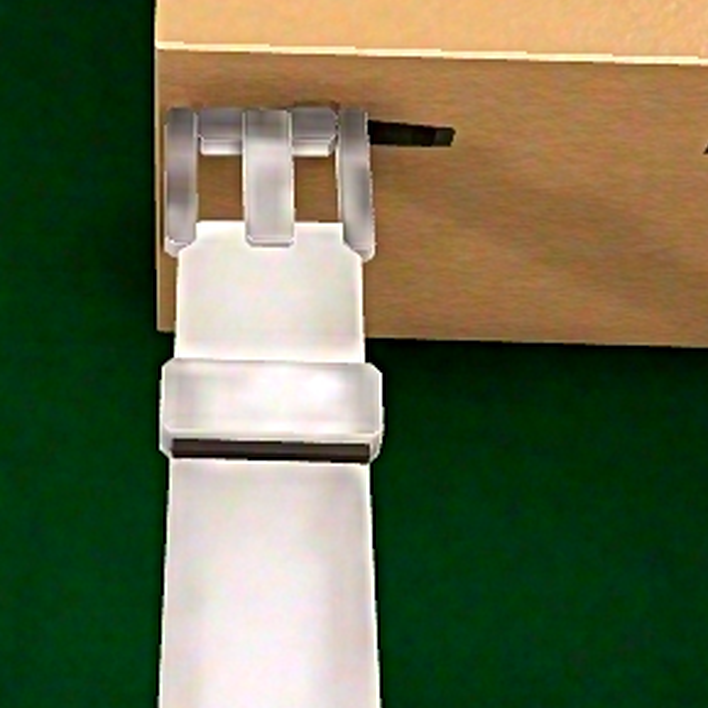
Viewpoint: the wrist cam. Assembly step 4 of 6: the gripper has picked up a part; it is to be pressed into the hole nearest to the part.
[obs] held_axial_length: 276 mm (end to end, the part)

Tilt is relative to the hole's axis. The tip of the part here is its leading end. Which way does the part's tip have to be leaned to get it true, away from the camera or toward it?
Toward
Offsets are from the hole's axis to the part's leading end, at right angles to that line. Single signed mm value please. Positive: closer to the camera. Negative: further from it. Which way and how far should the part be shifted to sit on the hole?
-8.4
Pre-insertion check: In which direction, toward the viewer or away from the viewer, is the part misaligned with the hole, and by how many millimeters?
Toward the viewer, 8.4 mm
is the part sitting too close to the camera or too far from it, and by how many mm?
too close to the camera, 8.4 mm
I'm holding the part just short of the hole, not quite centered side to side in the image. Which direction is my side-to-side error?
Leftward.
